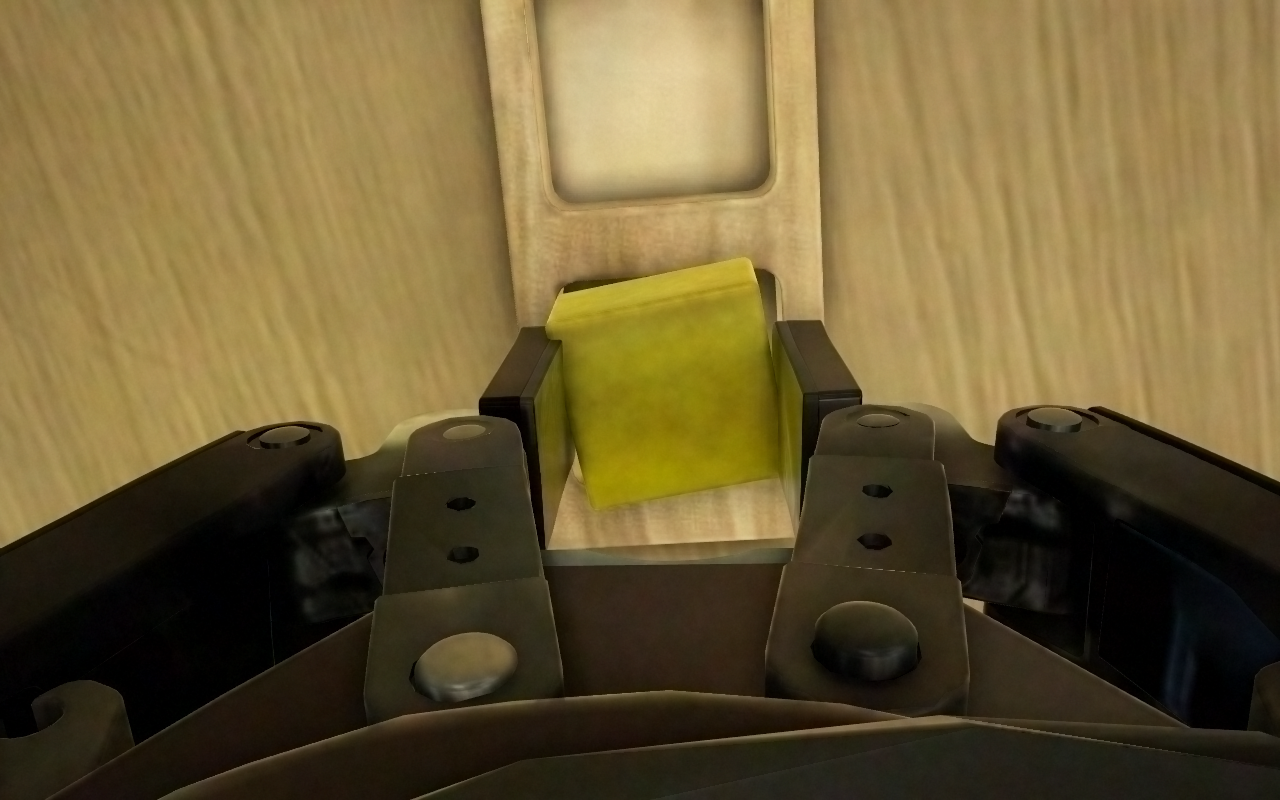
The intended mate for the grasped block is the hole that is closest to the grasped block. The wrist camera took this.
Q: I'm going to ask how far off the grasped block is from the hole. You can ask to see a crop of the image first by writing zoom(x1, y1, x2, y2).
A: zoom(430, 40, 1000, 610)
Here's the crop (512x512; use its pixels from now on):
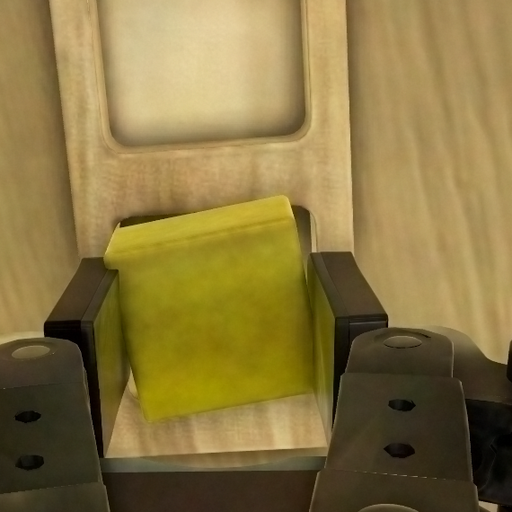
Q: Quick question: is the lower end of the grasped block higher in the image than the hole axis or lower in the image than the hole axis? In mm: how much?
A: higher, 7 mm
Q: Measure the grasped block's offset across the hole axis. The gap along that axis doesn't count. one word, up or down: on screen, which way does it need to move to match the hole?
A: down
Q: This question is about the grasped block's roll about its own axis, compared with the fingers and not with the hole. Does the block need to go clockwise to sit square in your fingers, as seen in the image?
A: Yes
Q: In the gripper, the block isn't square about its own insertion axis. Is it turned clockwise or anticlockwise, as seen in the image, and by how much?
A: anticlockwise, 10°
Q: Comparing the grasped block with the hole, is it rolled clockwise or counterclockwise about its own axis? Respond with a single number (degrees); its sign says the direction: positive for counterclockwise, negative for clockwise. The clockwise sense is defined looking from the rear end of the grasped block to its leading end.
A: +8
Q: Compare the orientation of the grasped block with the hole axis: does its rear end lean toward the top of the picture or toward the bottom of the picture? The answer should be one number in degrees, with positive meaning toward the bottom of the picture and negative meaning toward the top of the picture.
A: +4
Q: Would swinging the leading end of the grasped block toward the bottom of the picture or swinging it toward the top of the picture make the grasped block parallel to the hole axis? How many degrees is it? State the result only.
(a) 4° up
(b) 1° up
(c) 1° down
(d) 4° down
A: d
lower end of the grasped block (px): (216, 292)
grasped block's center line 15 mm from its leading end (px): (216, 320)
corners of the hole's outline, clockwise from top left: (110, 217), (317, 203), (324, 392), (128, 403)
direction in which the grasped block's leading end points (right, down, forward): [0.03, -0.35, 0.94]
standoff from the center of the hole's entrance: 16 mm
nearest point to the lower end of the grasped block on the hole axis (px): (219, 330)
